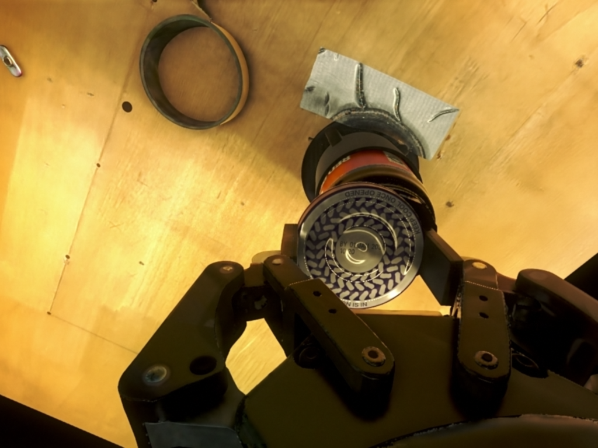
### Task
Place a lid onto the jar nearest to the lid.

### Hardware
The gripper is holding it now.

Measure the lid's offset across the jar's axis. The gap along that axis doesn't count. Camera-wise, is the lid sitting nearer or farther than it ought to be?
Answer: nearer
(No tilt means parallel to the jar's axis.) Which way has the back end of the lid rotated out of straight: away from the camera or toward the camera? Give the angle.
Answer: Toward the camera, 9°
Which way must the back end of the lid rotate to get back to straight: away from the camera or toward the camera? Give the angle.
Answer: Away from the camera, 9°
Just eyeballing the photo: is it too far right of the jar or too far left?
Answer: It's too far left.
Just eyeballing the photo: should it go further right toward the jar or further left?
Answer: It should go further right.
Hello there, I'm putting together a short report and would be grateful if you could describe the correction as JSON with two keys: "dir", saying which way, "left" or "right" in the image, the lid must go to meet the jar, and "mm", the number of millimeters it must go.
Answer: {"dir": "right", "mm": 12.6}
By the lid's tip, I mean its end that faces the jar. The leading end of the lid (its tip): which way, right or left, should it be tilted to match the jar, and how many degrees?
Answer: Right, 8°
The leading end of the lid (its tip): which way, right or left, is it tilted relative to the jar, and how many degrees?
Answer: Left, 8°
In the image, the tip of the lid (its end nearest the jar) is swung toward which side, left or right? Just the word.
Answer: left
